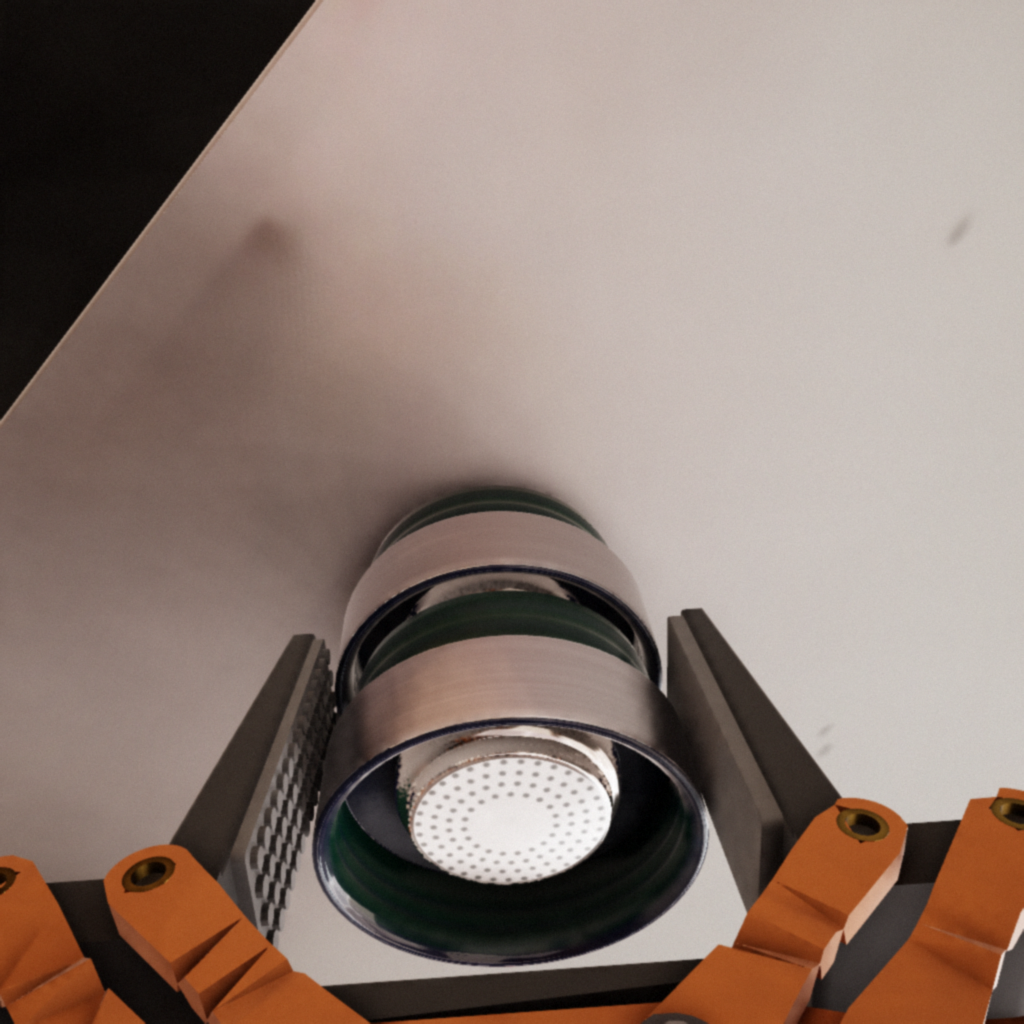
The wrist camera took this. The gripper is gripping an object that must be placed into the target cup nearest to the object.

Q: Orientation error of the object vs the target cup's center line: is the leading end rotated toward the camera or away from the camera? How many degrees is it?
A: Toward, 1°
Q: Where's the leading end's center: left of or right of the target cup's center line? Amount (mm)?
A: Right, 0.6 mm
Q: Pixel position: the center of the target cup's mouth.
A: (500, 698)
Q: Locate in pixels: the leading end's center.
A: (503, 701)
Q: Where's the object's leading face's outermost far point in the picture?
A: (510, 795)
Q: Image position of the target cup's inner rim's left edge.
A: (343, 710)
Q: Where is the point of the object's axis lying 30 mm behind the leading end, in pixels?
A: (510, 823)
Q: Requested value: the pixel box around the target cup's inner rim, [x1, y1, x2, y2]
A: [342, 572, 653, 801]
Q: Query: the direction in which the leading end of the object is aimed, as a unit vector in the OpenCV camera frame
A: [-0.05, -0.55, 0.83]
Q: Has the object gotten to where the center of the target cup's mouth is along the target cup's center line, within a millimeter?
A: Yes
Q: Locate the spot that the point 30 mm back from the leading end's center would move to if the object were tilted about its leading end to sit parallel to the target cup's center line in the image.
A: (512, 822)
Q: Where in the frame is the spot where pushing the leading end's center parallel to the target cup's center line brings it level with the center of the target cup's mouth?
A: (503, 698)
